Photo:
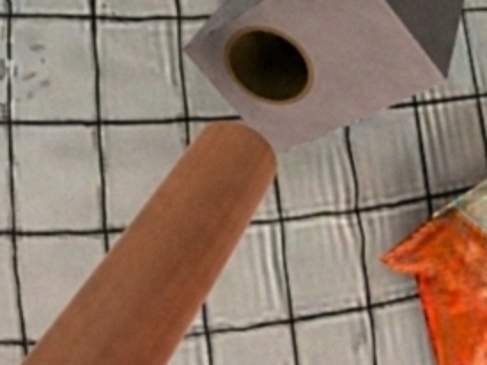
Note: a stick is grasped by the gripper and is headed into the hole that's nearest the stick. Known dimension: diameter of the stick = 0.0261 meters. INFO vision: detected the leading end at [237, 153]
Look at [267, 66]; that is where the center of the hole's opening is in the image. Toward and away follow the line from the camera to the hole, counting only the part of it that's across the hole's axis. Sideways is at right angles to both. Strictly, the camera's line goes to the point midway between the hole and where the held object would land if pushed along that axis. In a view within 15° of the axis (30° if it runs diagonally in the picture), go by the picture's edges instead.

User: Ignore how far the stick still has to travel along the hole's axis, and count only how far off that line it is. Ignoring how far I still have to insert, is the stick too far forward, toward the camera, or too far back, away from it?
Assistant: It's too far back.
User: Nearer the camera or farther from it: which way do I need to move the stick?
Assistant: Nearer the camera.
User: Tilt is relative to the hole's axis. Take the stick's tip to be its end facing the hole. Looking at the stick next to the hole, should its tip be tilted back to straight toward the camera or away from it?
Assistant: Its tip should be tilted back toward the camera.
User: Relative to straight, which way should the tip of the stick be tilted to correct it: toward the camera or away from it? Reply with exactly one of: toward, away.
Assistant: toward
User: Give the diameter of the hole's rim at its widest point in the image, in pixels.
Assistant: 85
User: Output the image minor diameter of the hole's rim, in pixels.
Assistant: 63
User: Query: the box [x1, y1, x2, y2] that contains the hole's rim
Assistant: [229, 30, 308, 100]
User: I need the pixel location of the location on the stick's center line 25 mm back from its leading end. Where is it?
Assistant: [201, 209]
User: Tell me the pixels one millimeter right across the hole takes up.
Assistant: 3.1
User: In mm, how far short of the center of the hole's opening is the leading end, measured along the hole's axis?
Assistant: 30.9 mm
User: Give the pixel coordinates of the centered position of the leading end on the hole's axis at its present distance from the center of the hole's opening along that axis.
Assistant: [229, 125]
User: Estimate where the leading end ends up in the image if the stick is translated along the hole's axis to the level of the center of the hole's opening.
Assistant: [274, 93]
